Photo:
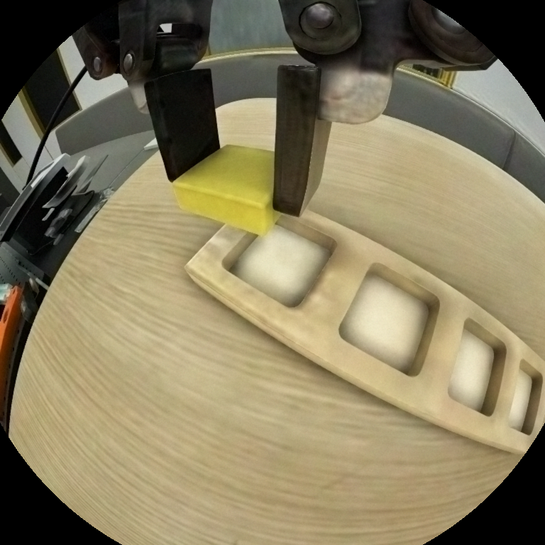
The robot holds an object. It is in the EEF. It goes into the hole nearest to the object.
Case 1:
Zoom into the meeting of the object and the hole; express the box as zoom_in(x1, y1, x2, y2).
zoom_in(130, 90, 370, 330)
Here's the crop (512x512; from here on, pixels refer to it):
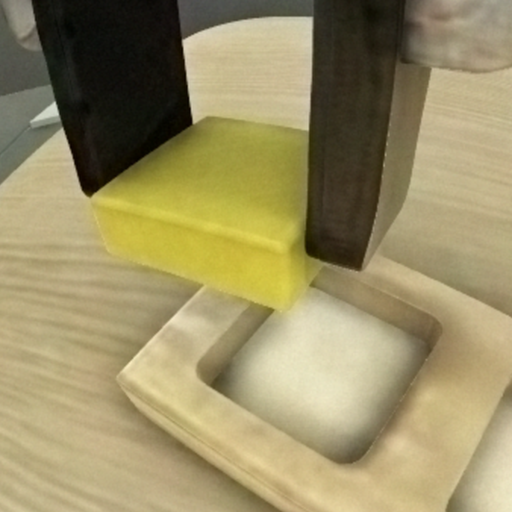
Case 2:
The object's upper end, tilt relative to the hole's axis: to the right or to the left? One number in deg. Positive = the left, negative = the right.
-3
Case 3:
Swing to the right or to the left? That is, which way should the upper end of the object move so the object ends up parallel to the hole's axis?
left
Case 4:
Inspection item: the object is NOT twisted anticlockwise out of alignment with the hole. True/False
False
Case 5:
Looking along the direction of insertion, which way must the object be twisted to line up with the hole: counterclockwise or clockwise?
clockwise
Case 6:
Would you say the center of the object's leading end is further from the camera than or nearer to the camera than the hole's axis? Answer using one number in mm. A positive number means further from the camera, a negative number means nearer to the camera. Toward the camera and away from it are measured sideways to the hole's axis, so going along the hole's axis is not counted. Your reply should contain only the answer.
8
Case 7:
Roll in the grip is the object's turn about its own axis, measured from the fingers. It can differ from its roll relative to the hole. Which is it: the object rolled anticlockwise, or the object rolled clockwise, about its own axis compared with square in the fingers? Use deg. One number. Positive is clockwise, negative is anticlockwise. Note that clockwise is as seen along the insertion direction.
1
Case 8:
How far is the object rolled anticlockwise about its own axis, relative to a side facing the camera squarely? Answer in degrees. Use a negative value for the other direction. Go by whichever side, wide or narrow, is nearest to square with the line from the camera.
-36
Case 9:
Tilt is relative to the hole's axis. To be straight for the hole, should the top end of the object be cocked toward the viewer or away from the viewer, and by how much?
Toward the viewer, 4°
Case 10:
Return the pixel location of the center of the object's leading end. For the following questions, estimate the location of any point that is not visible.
(242, 223)
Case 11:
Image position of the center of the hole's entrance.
(321, 345)
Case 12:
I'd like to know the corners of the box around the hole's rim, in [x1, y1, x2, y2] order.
[186, 252, 449, 475]
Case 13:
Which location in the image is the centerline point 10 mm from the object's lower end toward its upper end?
(236, 167)
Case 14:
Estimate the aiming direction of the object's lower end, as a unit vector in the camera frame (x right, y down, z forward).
[0.00, 0.56, 0.83]
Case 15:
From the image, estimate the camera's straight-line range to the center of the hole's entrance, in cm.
8.4 cm
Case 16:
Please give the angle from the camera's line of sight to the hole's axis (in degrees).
35°
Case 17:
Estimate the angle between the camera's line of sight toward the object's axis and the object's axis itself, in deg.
55°
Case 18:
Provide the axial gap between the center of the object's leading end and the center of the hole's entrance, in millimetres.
24 mm
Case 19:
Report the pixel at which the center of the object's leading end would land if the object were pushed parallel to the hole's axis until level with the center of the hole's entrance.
(261, 318)
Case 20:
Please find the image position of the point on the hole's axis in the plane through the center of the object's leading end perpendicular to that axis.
(317, 250)
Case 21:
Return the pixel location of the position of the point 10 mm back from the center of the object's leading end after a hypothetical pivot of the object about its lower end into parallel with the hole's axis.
(232, 170)
